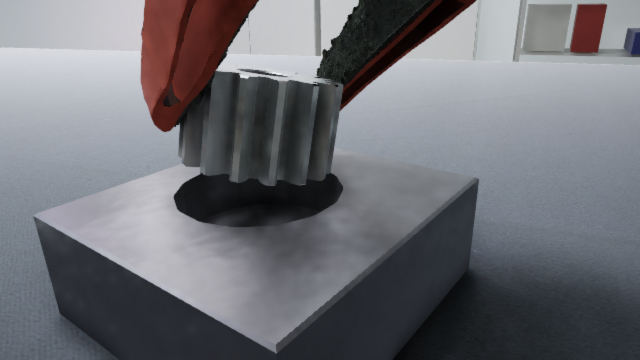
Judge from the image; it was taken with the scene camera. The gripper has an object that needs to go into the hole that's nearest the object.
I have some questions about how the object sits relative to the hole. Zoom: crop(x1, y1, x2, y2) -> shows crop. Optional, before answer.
crop(90, 40, 370, 320)
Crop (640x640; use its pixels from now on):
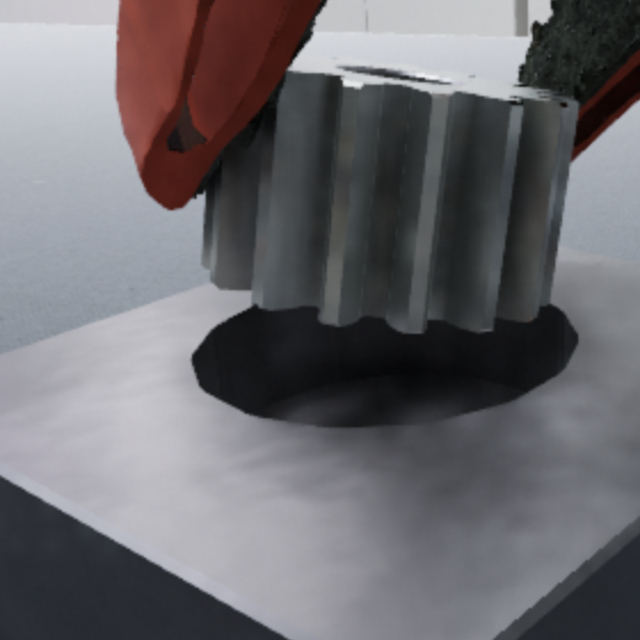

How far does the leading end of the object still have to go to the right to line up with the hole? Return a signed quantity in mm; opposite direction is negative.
0.5

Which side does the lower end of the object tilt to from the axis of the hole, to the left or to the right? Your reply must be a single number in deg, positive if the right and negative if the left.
-10

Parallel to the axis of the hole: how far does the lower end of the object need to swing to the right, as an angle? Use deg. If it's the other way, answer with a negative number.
10

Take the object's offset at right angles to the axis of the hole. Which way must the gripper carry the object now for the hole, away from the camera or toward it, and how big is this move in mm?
Toward the camera, 4.9 mm.

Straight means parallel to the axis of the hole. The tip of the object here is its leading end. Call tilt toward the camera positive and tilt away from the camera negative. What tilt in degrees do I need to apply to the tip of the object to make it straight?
-5°
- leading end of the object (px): [379, 281]
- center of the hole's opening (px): [388, 339]
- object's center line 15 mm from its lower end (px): [392, 161]
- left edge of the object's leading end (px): [202, 264]
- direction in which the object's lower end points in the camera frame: [-0.14, 0.95, 0.27]
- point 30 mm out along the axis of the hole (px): [370, 91]
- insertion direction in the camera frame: [0.02, 0.93, 0.37]
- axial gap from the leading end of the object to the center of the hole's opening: 5.9 mm
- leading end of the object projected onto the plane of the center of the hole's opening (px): [382, 325]
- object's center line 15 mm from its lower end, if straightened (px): [371, 162]
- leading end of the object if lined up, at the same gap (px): [384, 294]
